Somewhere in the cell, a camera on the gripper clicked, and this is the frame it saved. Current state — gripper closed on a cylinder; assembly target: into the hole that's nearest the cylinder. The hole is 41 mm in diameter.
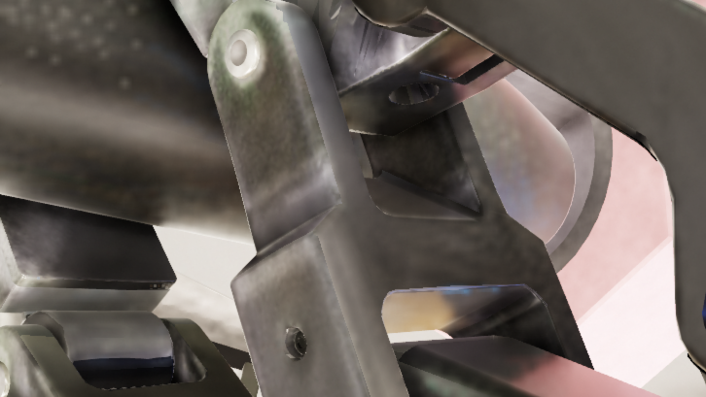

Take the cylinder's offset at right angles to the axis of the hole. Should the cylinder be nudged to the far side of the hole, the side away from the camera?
Yes
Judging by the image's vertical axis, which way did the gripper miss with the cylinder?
Down
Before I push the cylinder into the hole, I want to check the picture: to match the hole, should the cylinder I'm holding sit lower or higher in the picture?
higher
